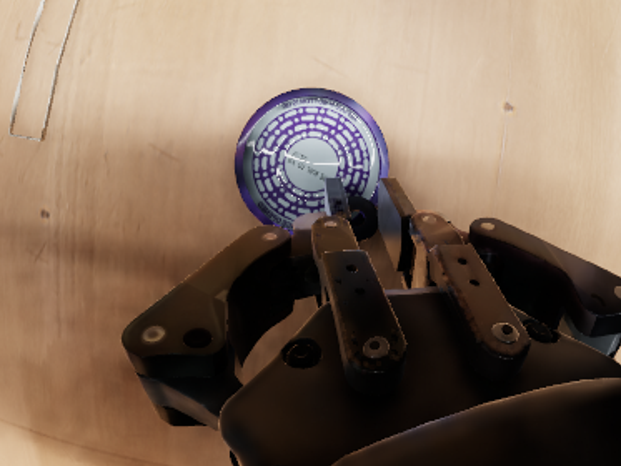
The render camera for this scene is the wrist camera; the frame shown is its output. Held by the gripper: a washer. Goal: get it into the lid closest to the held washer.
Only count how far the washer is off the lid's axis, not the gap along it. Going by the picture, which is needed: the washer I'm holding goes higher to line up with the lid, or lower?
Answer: higher
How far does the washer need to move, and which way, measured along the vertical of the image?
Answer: 23.0 mm toward the top
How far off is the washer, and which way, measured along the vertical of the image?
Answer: 23.0 mm toward the bottom
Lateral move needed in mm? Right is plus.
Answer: -18.3 mm
